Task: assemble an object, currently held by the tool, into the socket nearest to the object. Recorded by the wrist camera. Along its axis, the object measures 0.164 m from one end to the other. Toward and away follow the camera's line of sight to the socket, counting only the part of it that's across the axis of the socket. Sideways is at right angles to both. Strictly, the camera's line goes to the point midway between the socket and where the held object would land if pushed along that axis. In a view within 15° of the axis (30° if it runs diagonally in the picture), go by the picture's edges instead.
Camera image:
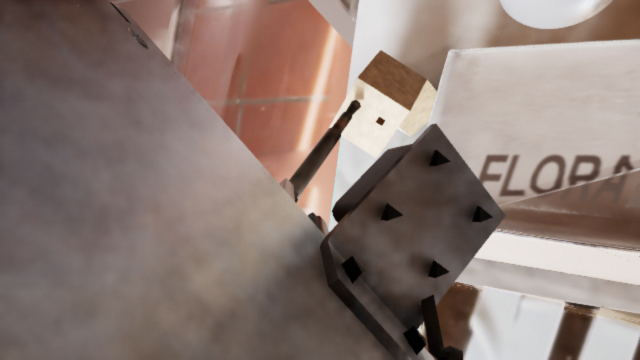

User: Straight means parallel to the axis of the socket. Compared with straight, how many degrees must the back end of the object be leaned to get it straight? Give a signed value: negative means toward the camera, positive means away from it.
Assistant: +5.2°
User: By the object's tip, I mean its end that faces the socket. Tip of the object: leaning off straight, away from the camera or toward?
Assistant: Away
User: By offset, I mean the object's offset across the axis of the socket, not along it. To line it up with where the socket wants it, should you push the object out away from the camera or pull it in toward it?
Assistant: Push out
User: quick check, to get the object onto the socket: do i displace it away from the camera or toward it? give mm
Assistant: away from the camera, 3.9 mm
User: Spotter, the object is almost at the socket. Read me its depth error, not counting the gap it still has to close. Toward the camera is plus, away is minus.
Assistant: +3.9 mm
